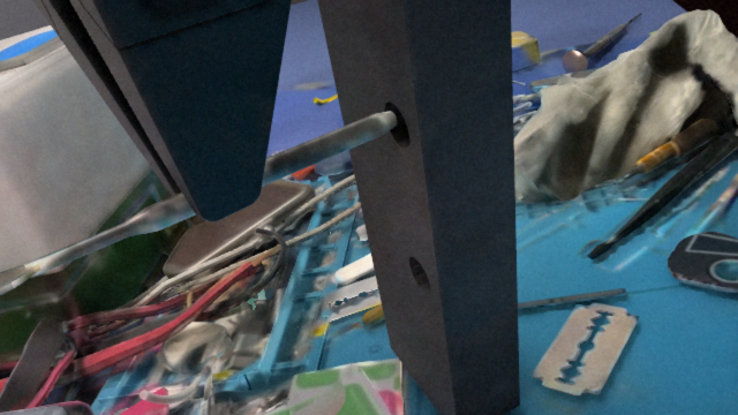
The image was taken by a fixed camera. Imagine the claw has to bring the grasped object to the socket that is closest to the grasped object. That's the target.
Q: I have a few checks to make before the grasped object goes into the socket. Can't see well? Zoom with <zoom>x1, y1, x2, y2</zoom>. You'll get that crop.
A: <zoom>240, 20, 440, 220</zoom>
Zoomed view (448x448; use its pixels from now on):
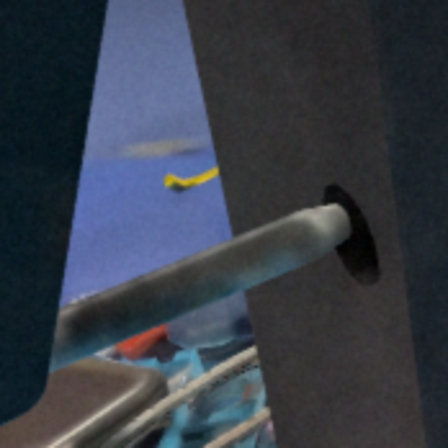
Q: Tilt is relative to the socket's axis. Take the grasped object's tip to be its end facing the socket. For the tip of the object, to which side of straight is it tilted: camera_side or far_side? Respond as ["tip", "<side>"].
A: ["tip", "far_side"]
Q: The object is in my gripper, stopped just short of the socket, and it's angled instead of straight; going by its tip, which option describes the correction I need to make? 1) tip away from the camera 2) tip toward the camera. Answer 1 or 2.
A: 2
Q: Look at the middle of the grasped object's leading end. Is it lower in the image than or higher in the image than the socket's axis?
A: higher
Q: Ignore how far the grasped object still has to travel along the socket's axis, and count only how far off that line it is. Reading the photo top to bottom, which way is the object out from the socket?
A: Toward the top
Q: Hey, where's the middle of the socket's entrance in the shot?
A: (350, 236)
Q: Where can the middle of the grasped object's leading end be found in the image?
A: (339, 220)
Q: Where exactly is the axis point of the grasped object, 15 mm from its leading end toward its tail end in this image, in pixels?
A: (207, 281)
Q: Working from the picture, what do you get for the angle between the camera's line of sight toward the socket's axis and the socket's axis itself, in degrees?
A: 69
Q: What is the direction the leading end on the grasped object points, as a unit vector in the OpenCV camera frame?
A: [0.78, -0.41, 0.47]
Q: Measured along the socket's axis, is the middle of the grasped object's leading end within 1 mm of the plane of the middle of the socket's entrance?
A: yes
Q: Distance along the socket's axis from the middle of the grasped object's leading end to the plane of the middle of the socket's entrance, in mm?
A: 1.0 mm
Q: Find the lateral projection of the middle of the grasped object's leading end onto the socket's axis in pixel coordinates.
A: (341, 240)
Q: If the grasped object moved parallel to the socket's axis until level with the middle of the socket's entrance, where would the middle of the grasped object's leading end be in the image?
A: (349, 217)
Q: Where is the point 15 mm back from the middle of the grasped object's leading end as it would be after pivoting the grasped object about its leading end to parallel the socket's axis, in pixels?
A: (194, 283)
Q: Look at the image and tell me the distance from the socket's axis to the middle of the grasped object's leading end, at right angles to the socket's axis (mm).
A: 2.3
